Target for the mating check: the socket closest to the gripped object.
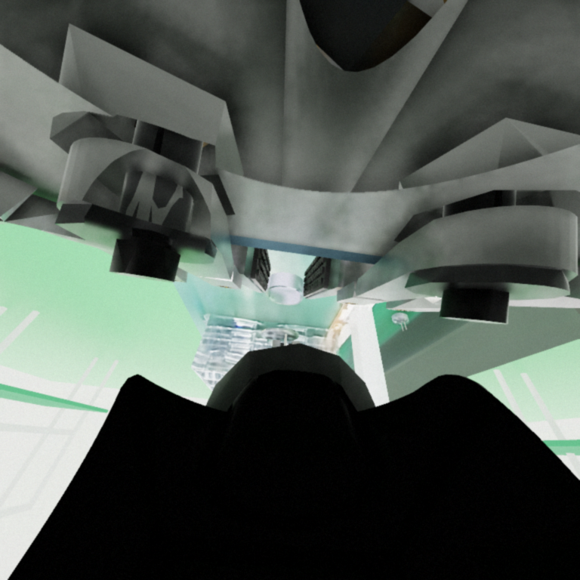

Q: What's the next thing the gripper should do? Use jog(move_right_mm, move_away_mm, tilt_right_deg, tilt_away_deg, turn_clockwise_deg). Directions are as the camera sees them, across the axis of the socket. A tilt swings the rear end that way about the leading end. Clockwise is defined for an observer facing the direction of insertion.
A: jog(-0.2, -2.0, -4, -4, 0)
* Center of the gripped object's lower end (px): [280, 334]
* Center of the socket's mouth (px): [284, 295]
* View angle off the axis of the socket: 54°
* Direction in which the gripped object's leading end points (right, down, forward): [0.03, -0.83, 0.55]
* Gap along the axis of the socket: 29 mm
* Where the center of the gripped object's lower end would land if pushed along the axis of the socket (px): [284, 297]
